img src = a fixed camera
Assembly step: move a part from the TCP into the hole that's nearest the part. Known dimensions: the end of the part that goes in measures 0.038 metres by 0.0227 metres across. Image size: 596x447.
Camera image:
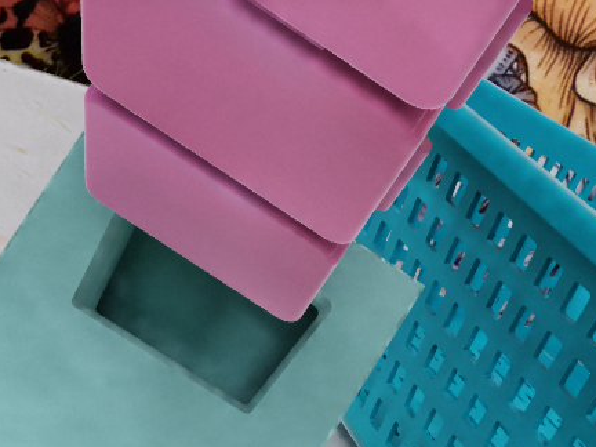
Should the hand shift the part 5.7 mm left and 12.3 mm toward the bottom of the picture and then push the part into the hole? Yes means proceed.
No. Tilt the part's tail end 8 degrees left and 15 degrees toward the bottom of the picture, pivoting on its leading end. Then make that move, and slide it straight in.
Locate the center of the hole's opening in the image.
(198, 298)
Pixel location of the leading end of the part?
(232, 199)
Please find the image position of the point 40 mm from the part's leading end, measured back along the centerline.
(288, 37)
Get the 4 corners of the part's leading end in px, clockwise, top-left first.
(178, 76), (370, 203), (289, 328), (84, 194)
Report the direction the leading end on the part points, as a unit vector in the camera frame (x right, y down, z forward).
[-0.25, 0.27, 0.93]
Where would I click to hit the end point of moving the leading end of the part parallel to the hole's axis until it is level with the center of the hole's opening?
(233, 223)
